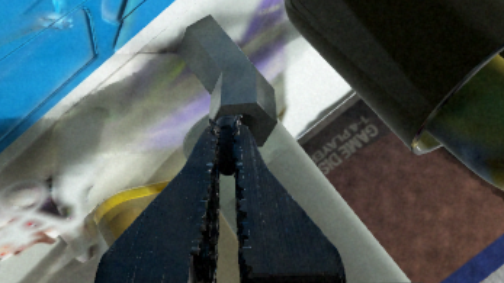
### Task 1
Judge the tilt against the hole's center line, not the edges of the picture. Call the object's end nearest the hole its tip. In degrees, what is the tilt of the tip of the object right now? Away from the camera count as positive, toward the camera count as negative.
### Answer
+10.3°

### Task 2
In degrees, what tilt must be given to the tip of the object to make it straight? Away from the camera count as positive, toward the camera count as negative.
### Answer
-10.3°

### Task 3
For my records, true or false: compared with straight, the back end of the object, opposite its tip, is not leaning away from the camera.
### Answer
True

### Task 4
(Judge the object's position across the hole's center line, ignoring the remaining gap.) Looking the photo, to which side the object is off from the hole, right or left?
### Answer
Left

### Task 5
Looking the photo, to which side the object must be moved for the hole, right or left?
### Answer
Right

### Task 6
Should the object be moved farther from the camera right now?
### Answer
Yes
